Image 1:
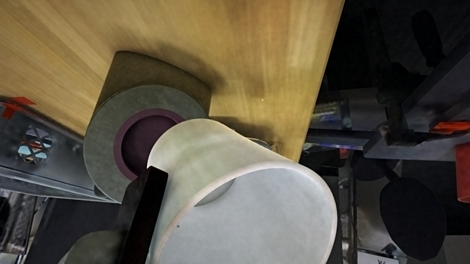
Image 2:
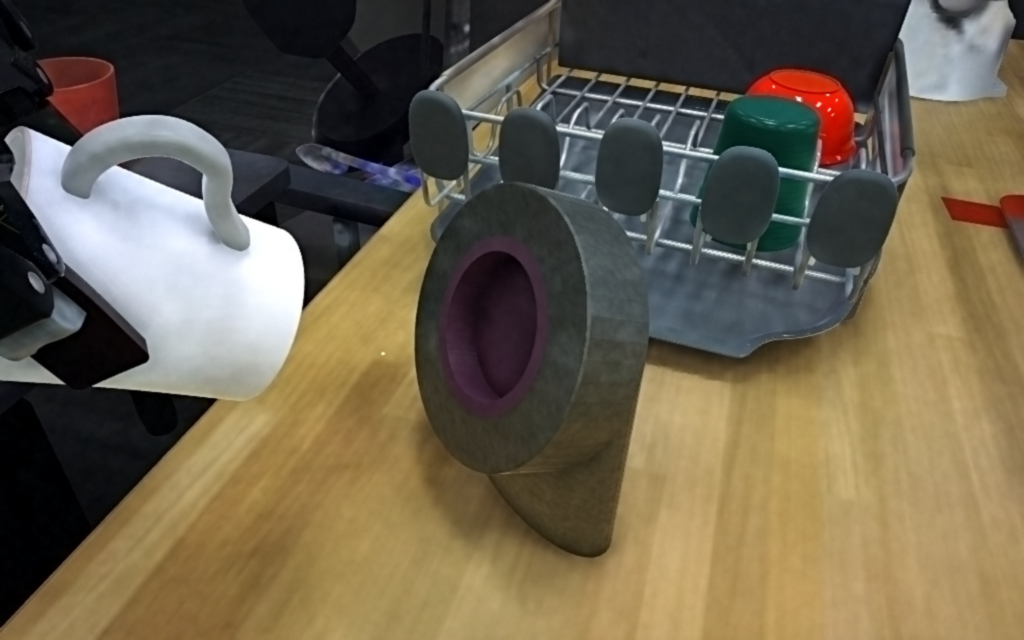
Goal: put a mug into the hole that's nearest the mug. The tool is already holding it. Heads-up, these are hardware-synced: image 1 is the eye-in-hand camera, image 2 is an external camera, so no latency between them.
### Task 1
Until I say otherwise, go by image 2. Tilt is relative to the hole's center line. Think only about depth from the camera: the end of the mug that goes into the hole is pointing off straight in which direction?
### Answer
Away from the camera
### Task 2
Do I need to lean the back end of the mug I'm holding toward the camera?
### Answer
No.
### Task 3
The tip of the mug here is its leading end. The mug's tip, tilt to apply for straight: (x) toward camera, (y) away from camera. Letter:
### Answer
x
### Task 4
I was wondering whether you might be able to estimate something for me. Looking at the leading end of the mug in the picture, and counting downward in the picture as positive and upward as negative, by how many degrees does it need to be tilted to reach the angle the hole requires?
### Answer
-7.1°
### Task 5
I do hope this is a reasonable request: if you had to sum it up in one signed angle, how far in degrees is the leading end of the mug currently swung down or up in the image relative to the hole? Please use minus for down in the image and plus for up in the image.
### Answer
-7.1°
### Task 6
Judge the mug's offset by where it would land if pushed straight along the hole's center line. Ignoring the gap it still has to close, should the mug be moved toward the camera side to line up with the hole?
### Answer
Yes
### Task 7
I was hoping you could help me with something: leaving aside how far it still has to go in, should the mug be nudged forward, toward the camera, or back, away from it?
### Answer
forward
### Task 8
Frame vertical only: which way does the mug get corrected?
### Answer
Toward the top
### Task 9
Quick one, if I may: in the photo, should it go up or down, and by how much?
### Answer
Up, 4 mm
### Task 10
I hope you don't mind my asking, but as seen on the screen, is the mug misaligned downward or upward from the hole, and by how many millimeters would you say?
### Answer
Downward, 4 mm
